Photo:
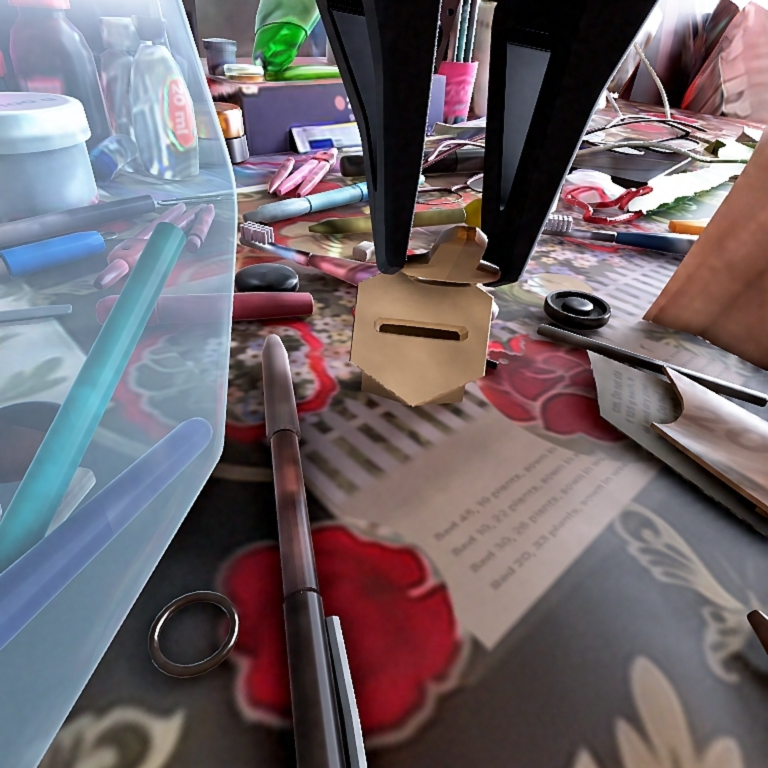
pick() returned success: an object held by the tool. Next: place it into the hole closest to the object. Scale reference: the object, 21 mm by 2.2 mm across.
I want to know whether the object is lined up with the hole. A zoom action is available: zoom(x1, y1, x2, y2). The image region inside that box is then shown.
zoom(330, 150, 590, 410)
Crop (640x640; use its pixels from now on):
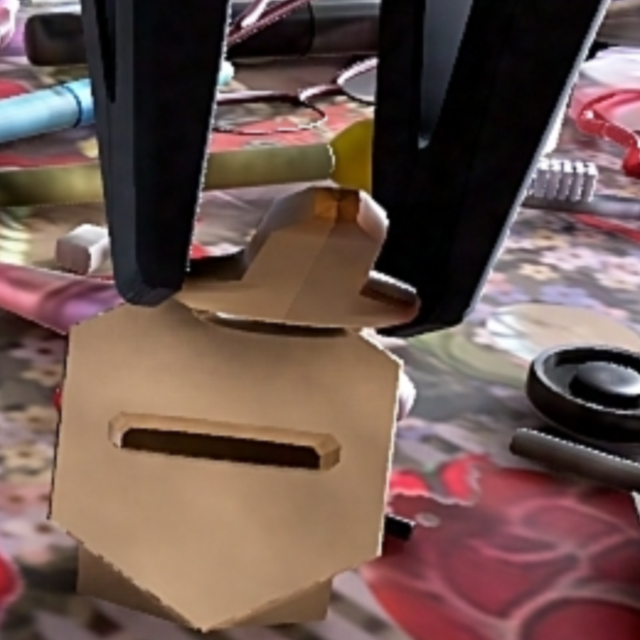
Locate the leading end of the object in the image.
[272, 328]
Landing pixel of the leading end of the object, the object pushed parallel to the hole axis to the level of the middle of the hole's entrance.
[272, 328]
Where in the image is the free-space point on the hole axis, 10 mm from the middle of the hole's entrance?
[226, 434]
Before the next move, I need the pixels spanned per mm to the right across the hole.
10.3
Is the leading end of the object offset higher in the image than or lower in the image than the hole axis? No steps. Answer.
Higher
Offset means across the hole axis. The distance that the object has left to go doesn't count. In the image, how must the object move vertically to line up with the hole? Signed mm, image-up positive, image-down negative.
-11 mm
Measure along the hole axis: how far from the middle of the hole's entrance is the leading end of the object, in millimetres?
Can't tell exactly from nearly end-on: probably 0 to 5 mm. A side view would help.
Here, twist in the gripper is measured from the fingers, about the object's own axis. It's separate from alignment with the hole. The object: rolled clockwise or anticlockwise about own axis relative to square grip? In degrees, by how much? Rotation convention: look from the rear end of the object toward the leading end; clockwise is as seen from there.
Clockwise, 1°
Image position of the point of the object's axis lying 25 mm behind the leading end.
[293, 288]
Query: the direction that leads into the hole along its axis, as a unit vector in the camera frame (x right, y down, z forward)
[0.05, -0.04, 1.00]
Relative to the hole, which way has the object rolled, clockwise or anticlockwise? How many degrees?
Clockwise, 1°
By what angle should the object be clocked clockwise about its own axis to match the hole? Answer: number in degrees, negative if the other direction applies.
-1
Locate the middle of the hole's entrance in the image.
[223, 441]
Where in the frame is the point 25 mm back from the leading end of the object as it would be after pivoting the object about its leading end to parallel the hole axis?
[291, 281]
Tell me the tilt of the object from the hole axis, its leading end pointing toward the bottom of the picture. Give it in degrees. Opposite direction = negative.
-1
